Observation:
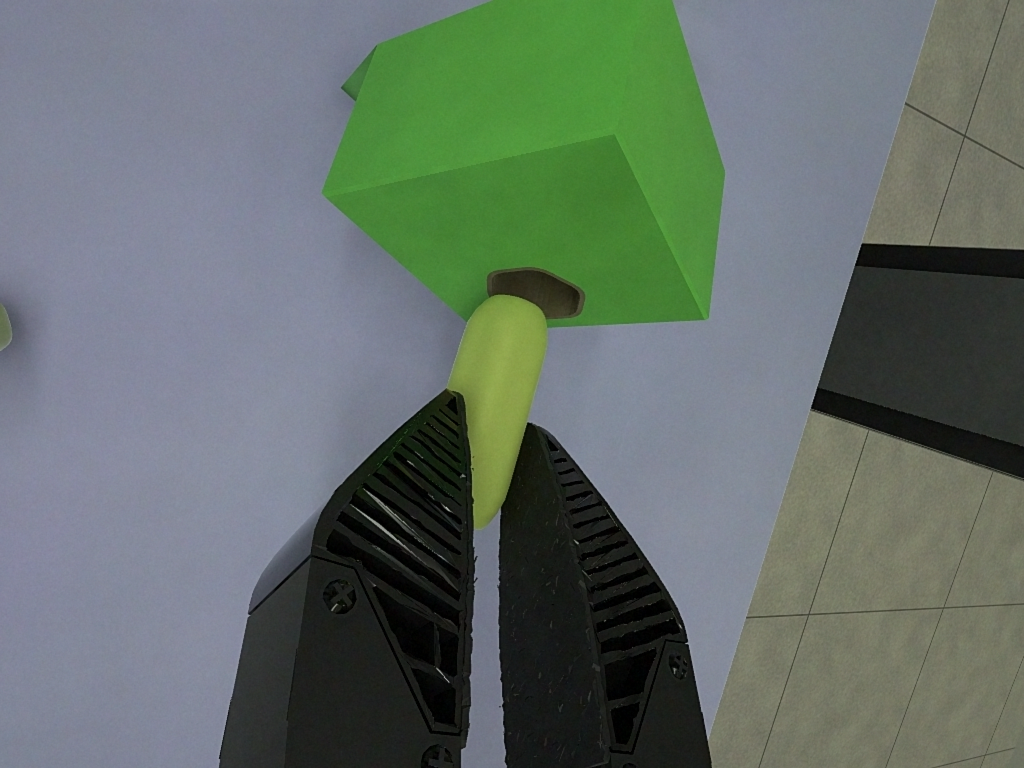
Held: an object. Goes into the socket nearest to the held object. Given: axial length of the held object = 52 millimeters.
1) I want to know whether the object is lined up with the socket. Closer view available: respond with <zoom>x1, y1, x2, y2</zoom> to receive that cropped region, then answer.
<zoom>370, 130, 730, 490</zoom>
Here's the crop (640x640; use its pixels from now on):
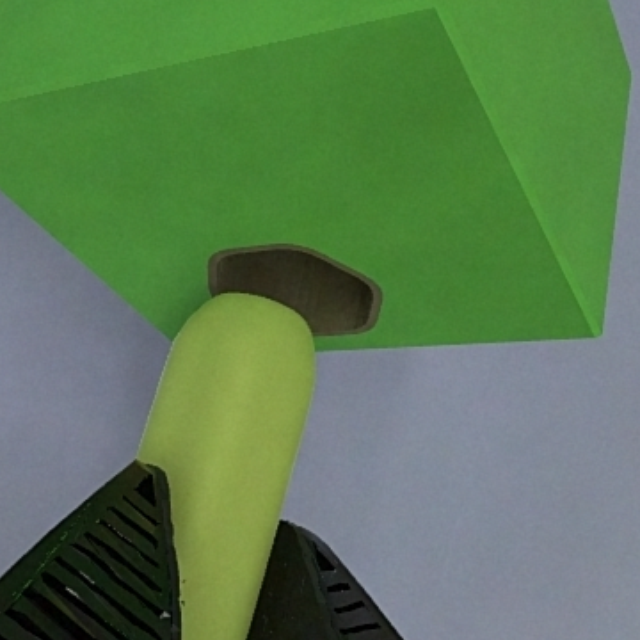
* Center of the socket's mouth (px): (293, 293)
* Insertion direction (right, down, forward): [0.21, -0.92, 0.33]
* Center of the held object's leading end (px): (260, 313)
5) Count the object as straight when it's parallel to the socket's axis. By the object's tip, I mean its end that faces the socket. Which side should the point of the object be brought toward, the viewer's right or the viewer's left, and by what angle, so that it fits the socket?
The viewer's left, 3.3°
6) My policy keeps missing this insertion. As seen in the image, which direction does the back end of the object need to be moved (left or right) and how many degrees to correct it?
Right, 3.3 degrees
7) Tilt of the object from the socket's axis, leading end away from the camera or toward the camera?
Toward
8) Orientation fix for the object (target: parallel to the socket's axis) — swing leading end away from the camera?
Yes
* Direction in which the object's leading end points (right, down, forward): [0.27, -0.93, 0.24]
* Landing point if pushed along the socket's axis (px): (268, 279)
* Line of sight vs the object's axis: 69.3°
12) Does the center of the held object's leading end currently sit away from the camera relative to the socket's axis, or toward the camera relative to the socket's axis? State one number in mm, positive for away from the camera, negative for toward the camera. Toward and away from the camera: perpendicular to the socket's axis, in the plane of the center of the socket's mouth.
-2
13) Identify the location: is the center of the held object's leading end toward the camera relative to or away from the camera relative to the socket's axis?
Toward
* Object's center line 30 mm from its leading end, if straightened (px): (211, 523)
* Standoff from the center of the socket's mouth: 5 mm
